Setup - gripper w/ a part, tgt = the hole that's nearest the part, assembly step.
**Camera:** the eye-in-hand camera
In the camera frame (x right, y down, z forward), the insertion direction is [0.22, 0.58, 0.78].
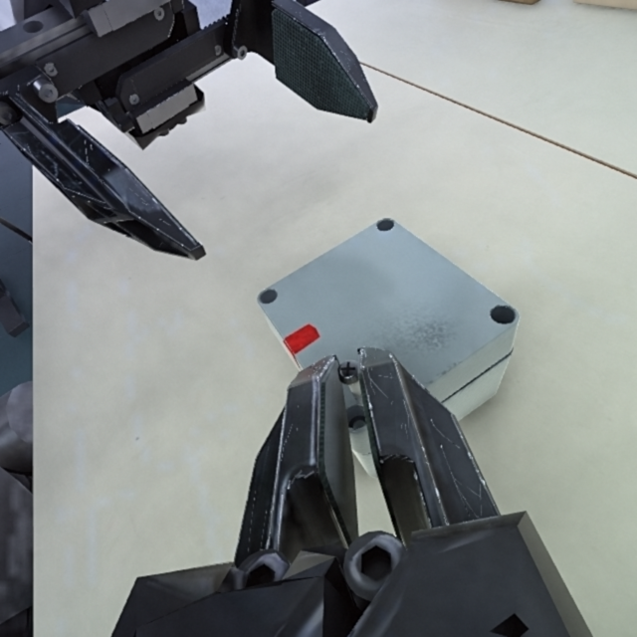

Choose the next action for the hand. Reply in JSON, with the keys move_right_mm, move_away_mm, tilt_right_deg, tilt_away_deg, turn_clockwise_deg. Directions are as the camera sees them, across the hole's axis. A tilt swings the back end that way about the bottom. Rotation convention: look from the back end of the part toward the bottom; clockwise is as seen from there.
{"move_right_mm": -4.0, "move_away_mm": -3.1, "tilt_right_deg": 3, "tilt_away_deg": 2, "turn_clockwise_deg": 0}
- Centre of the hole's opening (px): (355, 416)
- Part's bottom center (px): (363, 400)
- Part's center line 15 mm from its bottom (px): (354, 382)
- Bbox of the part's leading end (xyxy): [357, 394, 370, 407]
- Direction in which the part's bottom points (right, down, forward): [0.27, 0.54, 0.79]
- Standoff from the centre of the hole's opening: 2.4 mm
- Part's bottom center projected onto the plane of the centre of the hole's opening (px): (364, 403)
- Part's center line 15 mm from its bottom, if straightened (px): (357, 380)
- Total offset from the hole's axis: 5.1 mm
